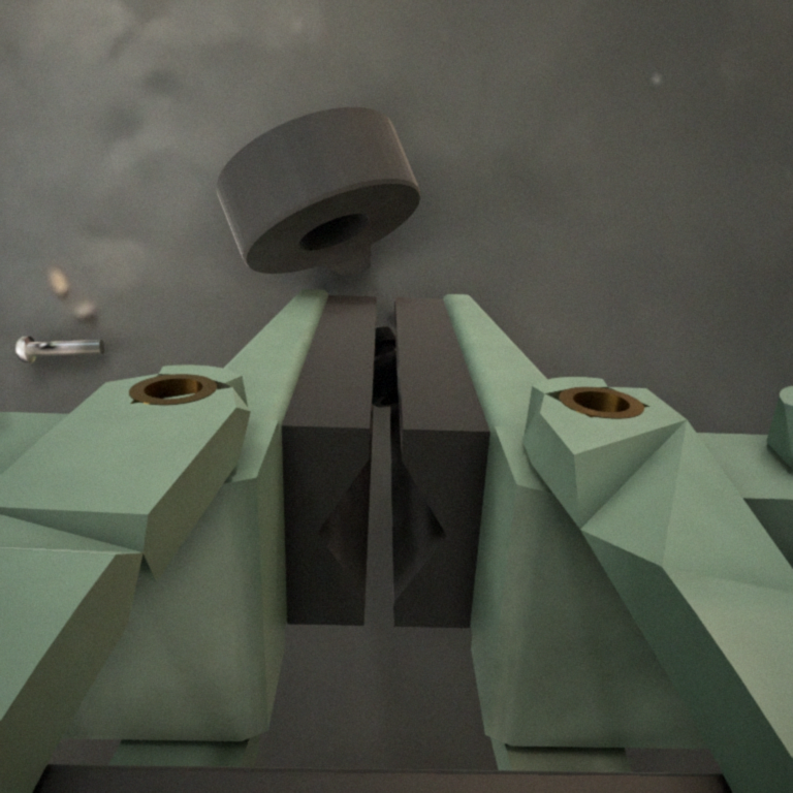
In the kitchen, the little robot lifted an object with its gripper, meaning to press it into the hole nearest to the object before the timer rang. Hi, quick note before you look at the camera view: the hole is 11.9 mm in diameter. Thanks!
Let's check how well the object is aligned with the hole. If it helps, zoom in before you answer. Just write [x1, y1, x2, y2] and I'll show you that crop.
[210, 80, 530, 400]
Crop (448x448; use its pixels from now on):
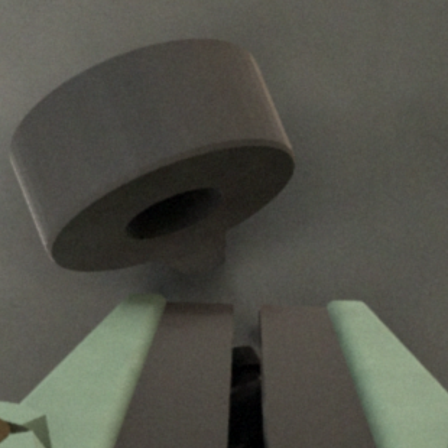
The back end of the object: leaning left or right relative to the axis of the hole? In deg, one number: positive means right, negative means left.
-3.0
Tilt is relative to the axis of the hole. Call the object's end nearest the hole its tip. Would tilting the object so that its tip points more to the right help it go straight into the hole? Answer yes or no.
no
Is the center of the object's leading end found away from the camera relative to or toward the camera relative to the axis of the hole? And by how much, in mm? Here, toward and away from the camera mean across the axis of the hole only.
away, 1.6 mm
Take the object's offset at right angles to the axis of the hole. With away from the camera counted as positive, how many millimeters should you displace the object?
-1.6 mm
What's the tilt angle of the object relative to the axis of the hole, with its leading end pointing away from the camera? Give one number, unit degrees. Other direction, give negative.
13.2
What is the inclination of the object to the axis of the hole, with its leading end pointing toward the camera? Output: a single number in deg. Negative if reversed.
-13.2
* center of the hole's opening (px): (175, 214)
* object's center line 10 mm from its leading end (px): (259, 433)
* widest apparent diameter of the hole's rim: 107 px
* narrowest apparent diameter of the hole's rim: 35 px
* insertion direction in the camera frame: [-0.37, -0.93, 0.06]
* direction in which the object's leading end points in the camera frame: [-0.31, -0.91, 0.28]
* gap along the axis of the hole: 16.7 mm
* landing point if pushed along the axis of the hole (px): (177, 218)
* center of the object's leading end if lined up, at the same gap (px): (230, 351)
